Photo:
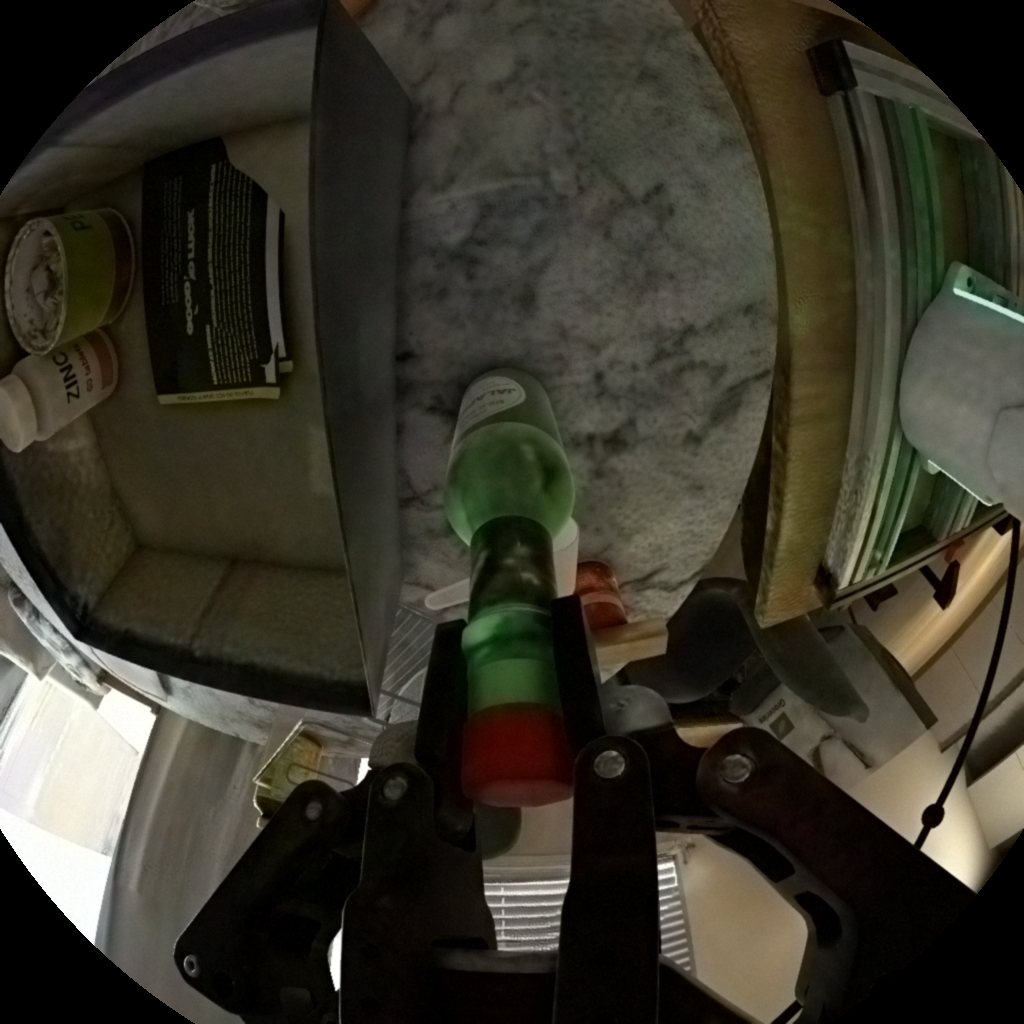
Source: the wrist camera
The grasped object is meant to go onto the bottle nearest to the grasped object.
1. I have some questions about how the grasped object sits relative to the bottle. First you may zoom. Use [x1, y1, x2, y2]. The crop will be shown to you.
[420, 620, 620, 820]
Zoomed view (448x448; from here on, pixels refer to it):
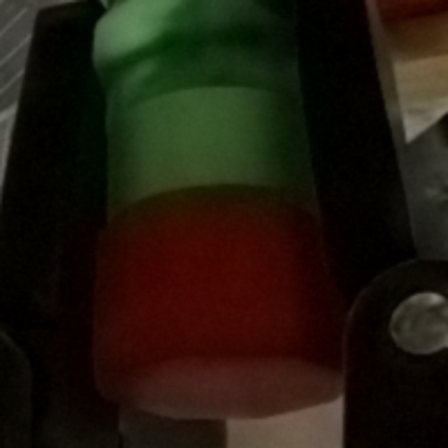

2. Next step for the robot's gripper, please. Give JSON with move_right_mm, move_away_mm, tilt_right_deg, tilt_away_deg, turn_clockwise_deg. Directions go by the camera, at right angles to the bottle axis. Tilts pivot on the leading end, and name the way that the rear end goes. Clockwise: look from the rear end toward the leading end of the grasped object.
{"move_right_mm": -0.2, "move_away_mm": 1.8, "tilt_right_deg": 1, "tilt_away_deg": 1, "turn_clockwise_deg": 0}

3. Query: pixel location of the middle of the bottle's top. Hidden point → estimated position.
[220, 235]

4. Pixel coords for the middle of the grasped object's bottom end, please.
[223, 258]

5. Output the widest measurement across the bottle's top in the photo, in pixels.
228 px

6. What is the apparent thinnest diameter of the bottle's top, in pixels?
92 px

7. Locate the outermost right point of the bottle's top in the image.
[335, 228]

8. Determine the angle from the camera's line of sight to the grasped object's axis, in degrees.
66°

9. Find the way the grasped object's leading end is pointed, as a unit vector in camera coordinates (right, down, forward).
[-0.02, -0.57, 0.82]

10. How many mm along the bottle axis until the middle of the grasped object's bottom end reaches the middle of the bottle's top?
3 mm

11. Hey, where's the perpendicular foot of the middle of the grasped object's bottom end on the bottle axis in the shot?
[222, 265]

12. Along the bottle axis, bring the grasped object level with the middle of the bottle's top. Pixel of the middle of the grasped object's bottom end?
[222, 228]
